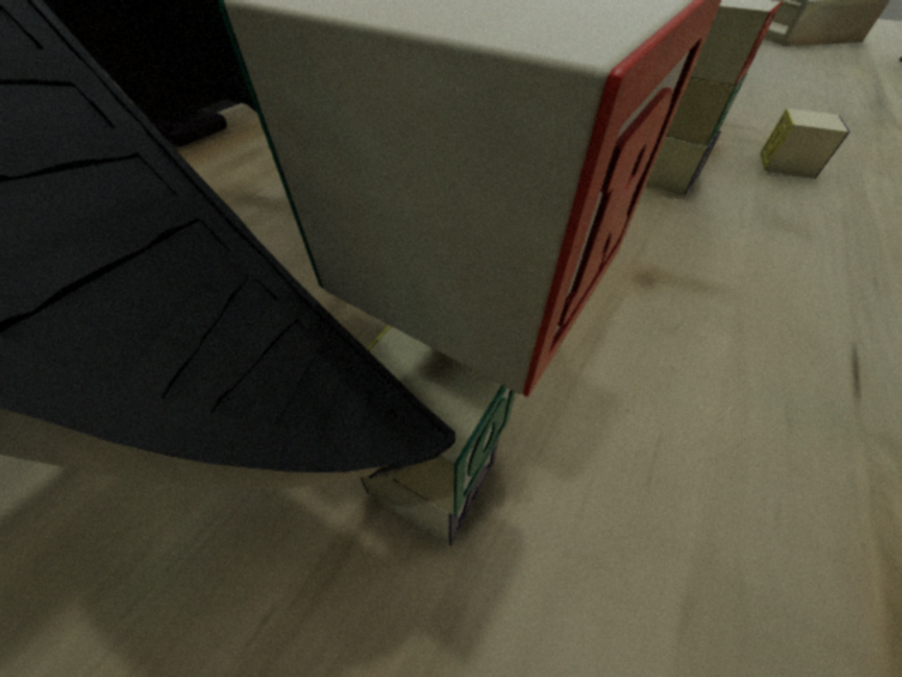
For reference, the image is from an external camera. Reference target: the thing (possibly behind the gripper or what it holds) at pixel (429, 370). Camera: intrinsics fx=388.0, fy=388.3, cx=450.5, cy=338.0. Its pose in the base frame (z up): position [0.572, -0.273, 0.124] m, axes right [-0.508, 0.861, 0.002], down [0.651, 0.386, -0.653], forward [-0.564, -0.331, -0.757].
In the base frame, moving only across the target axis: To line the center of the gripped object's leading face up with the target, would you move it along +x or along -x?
-x
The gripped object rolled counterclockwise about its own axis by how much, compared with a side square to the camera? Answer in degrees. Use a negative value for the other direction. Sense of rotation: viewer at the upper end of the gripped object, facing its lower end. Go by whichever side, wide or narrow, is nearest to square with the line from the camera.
-29.0
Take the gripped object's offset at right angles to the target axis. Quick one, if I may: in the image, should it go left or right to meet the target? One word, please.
left
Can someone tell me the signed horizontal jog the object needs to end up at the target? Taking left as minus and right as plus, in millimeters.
-8 mm
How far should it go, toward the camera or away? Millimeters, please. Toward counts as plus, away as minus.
-5 mm
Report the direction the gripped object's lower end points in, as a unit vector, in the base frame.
[-0.03, -0.01, -1.00]
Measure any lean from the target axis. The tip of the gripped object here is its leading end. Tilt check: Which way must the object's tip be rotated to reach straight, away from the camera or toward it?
The tip must be rotated 1.6° toward the camera.
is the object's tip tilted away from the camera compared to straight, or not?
yes
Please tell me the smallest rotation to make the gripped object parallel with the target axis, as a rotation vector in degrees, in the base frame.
[1, -1, 0]
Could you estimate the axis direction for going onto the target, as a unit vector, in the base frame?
[0.00, 0.00, -1.00]
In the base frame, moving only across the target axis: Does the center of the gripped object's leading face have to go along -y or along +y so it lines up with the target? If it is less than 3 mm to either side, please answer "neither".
-y
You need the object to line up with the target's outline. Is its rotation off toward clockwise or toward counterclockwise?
It's off toward clockwise.
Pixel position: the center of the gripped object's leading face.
[475, 269]
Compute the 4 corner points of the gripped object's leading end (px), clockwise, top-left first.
[319, 289], [444, 190], [618, 251], [526, 400]
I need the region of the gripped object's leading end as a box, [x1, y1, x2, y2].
[319, 190, 618, 400]
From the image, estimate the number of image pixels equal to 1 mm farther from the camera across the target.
3.9
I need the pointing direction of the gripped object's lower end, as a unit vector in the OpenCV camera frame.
[0.00, 0.63, 0.77]
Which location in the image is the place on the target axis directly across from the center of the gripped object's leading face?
[421, 245]
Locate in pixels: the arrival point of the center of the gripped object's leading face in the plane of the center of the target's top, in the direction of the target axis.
[467, 393]
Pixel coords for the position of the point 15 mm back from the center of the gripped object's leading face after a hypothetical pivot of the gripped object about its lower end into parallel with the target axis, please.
[483, 159]
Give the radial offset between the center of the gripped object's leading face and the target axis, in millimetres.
9
